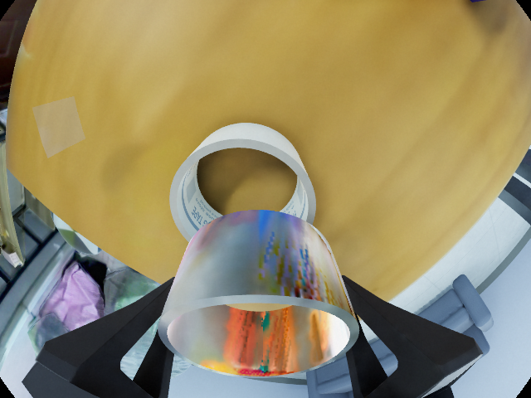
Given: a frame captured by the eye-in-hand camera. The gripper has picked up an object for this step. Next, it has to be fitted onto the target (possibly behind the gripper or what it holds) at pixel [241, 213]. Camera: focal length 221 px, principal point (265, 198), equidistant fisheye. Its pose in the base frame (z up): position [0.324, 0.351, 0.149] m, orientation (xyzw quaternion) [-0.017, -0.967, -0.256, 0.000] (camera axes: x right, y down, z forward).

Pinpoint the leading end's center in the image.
(258, 274)
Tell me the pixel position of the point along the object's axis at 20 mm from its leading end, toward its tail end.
(258, 303)
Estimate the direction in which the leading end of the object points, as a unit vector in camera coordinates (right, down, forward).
[-0.02, -0.46, 0.89]
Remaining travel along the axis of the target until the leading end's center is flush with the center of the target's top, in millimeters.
22 mm
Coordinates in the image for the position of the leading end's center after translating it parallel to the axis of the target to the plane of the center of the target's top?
(259, 248)
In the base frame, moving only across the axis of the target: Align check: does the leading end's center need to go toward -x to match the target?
no
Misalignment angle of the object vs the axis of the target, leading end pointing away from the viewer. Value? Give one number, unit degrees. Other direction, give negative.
2
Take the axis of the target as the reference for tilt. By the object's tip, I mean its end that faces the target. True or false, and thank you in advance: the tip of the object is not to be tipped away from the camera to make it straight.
True
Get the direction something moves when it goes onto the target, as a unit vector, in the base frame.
[0.00, 0.00, -1.00]
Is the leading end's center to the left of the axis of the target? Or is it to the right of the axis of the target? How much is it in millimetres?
right, 12 mm
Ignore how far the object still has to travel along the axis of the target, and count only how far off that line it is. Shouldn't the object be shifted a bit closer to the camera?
Yes
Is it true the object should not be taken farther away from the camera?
Yes
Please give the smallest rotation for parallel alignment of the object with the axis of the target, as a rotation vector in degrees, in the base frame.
[-2, 1, 0]
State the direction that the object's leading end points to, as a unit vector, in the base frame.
[0.01, 0.04, -1.00]
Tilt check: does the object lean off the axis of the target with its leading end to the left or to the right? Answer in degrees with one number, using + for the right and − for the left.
0
